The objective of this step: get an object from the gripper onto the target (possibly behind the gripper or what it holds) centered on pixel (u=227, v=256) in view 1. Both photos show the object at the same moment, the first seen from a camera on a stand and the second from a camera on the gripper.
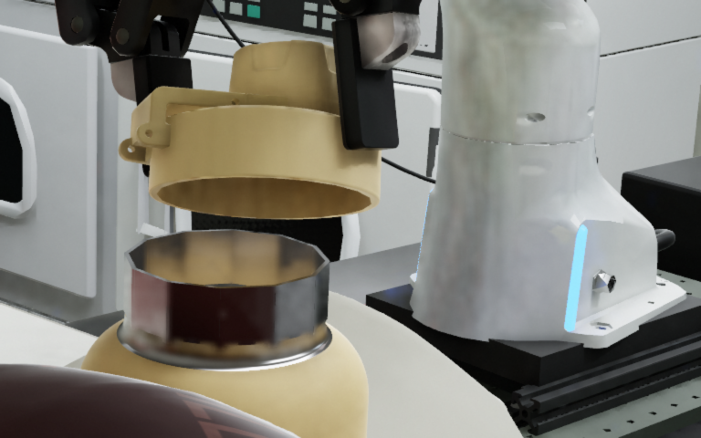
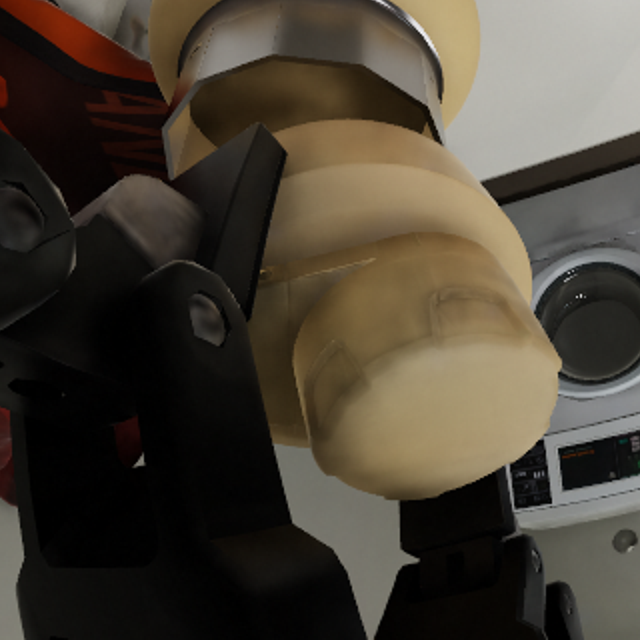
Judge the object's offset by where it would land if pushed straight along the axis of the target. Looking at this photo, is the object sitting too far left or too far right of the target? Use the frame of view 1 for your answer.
It's sitting too far right.

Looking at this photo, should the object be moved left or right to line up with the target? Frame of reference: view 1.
It should be moved left.

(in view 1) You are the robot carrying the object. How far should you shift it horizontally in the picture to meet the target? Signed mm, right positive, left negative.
-10.6 mm

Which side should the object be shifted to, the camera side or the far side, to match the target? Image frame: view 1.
The far side, 6.2 mm.

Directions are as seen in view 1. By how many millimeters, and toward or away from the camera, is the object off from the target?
6.2 mm toward the camera.

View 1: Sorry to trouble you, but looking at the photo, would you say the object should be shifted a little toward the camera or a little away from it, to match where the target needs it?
away

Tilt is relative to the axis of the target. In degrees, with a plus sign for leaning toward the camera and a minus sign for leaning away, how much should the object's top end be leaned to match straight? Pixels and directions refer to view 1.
+26°

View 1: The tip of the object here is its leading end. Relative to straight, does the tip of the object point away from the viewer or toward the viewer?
toward
